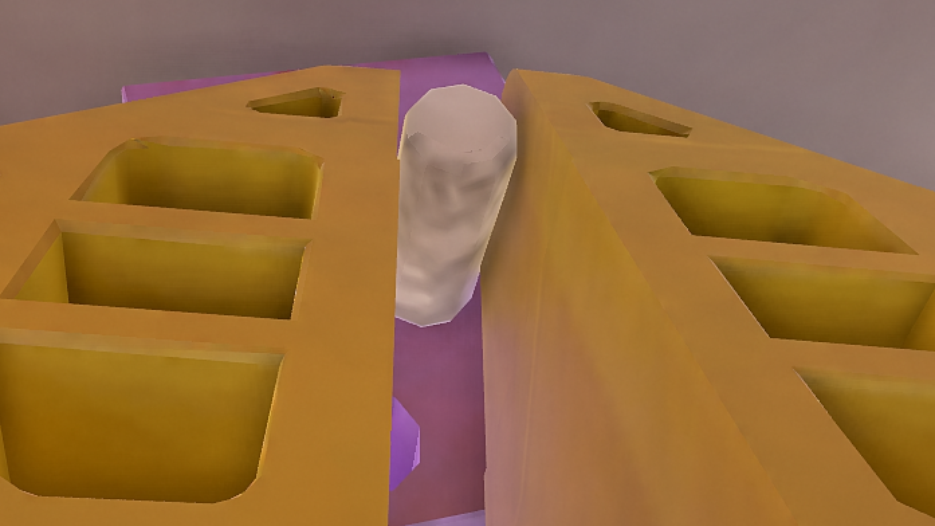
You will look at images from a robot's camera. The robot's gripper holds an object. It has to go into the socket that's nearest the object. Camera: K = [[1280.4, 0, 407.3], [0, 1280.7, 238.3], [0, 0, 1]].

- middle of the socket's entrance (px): (353, 438)
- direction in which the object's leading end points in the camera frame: [-0.11, 0.51, 0.85]
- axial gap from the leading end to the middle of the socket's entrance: 17.7 mm
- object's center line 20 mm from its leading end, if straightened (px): (454, 92)
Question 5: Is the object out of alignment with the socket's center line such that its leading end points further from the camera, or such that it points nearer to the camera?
further
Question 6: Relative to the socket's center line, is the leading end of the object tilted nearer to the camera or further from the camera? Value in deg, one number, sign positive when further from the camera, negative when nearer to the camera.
15
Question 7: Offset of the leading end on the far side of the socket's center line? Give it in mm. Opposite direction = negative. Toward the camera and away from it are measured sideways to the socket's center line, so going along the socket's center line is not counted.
2.2
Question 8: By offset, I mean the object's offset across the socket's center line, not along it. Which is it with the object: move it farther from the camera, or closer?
Move it closer to the camera, 2.2 mm.
